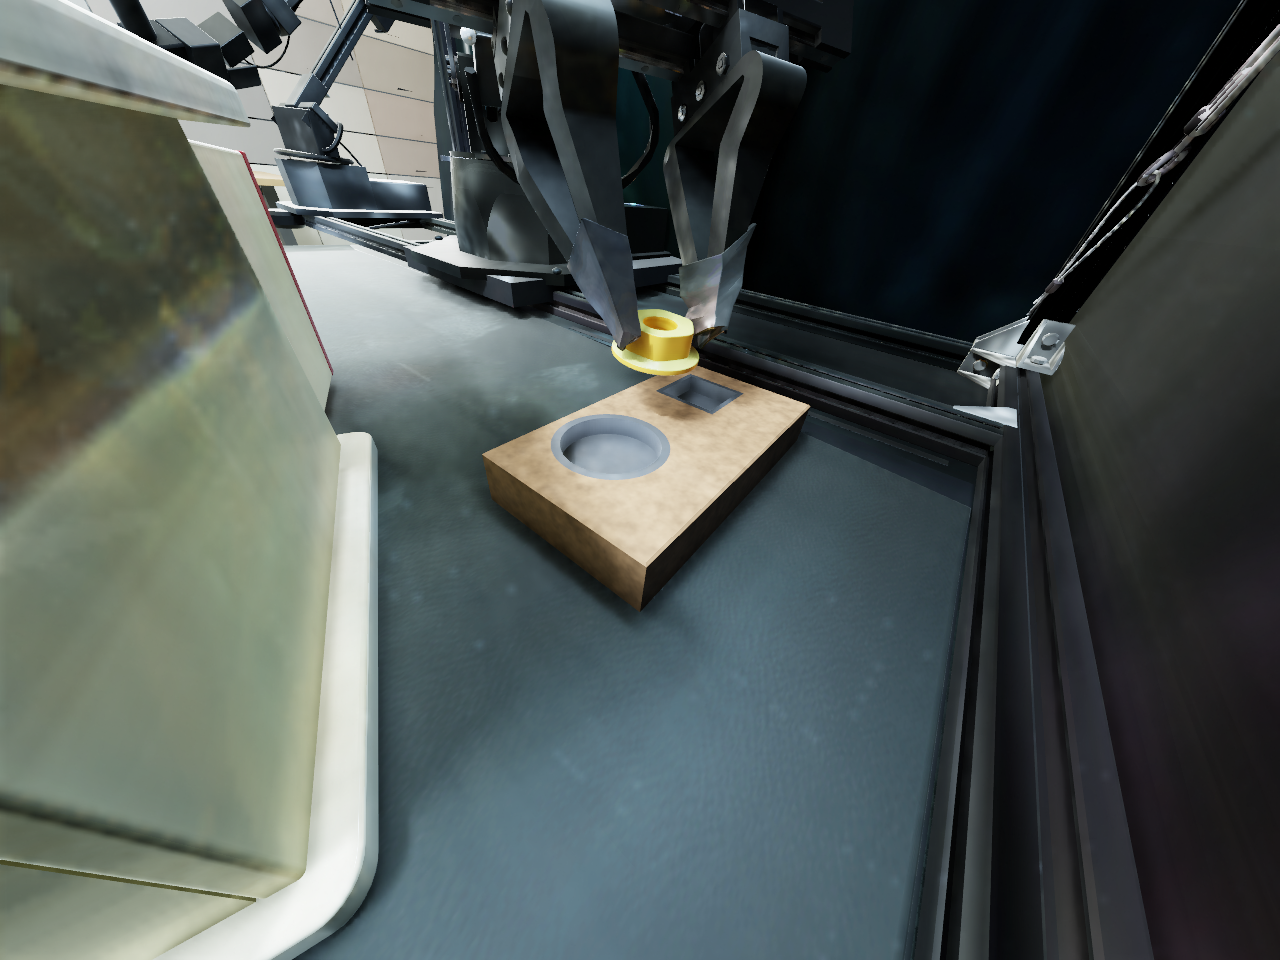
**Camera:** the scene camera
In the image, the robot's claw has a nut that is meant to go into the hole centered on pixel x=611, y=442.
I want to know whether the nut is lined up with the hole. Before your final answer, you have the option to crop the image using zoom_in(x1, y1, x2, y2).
zoom_in(480, 230, 790, 540)
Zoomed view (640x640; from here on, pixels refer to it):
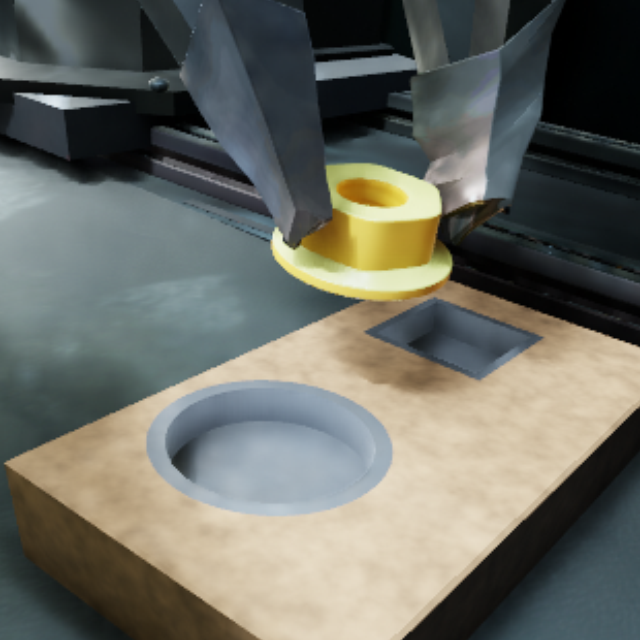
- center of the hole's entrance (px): [271, 439]
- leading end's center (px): [361, 258]
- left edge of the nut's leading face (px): [271, 245]
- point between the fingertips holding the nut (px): [388, 247]
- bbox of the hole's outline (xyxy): [164, 387, 374, 503]
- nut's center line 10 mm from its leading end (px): [370, 206]
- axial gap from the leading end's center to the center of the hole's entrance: 25 mm
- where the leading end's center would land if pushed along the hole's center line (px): [348, 374]
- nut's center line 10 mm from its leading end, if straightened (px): [367, 204]
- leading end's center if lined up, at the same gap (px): [276, 311]
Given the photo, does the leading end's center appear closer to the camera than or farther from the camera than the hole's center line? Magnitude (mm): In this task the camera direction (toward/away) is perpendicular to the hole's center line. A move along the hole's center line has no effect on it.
farther, 28 mm
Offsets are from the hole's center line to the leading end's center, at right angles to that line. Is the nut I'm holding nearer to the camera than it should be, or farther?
It's farther than it should be.
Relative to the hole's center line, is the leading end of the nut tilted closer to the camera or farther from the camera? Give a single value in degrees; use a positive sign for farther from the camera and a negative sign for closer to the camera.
5
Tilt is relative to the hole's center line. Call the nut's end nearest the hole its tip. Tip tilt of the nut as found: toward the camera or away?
As found, the tip is tilted 5° away from the camera.
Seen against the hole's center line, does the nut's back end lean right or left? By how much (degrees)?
right, 3°
